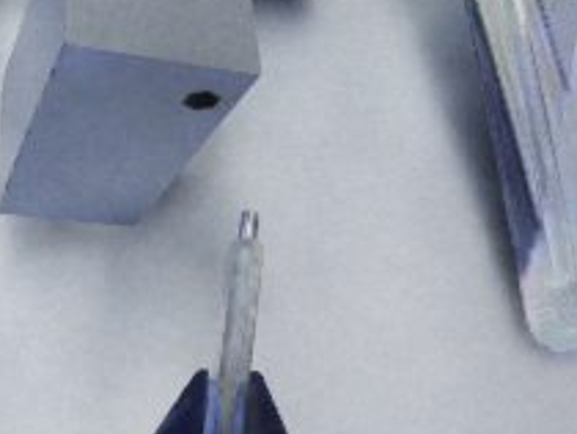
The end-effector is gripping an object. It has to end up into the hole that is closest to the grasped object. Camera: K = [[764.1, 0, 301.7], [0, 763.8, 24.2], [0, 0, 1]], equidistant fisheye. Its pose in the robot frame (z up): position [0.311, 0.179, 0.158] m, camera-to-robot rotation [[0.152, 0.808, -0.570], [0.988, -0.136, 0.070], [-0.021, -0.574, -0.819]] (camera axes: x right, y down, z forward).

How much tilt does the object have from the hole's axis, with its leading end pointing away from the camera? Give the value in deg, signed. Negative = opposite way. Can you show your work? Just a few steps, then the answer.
If it were straight, the object would be seen about 69° from end-on
It's seen about 62° from end-on
Its rear end leans 69 - 62 = 7° toward the camera, so its leading end points away from the camera
=> 7

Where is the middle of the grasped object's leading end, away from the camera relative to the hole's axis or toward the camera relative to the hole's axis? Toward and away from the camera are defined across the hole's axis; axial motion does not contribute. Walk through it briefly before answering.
Leading end at [250, 214], hole at [201, 100]
Gap along the axis ≈ 24.2 mm
Pushed straight in, it lands at [234, 84]
Its miss has a component of 13.0 px toward the camera
Scale that way ≈ 2.91 px/mm
Offset = 13.0 / 2.91 = 4.5 mm
=> toward

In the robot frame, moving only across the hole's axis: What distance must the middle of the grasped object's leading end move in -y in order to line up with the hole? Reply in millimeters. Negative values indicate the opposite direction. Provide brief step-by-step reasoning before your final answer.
Move right ≈ -6.0 mm, along [0.00, 1.00, -0.06]
Move away from the camera ≈ 4.5 mm, along [0.00, -0.06, -1.00]
y: -6.0 × 1.0 + 4.5 × -0.06 = -6.3 mm
=> 6.3

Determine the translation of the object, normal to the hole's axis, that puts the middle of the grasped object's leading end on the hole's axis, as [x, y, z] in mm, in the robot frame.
[0.0, -6.2, -4.1]

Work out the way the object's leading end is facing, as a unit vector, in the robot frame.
[-0.97, 0.22, -0.13]

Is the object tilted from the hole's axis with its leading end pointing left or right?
right

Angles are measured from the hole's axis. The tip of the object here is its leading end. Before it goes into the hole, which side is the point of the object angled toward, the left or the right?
It's angled toward the right.
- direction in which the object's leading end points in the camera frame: [0.08, -0.73, 0.68]
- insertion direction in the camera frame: [-0.15, -0.81, 0.57]
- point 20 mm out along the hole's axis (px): [212, 204]
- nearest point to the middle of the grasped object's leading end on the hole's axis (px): [214, 228]
